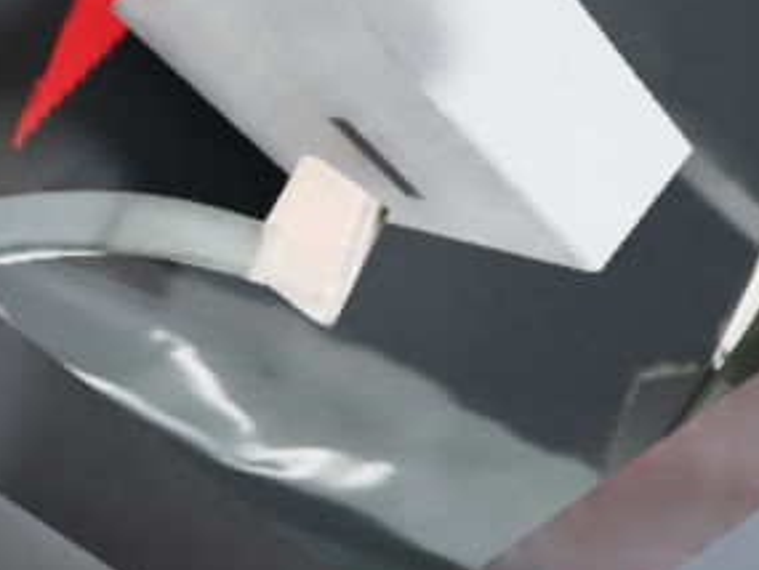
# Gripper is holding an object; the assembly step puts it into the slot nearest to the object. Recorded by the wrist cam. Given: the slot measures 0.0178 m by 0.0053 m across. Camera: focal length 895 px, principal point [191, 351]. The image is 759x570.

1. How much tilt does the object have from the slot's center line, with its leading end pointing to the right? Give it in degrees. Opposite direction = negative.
0
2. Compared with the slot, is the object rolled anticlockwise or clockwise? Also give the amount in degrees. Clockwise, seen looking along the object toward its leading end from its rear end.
0°
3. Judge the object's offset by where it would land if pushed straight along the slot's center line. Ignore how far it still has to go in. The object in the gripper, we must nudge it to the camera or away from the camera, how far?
To the camera, 2.3 mm.
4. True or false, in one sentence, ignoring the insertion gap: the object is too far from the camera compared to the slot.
True, it is too far from the camera.
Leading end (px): [357, 183]
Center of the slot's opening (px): [377, 159]
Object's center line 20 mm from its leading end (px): [271, 294]
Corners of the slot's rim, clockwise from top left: [326, 117], [344, 118], [427, 200], [407, 197]
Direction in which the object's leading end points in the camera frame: [0.61, -0.79, -0.01]
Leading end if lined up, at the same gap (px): [361, 181]
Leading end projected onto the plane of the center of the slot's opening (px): [373, 162]
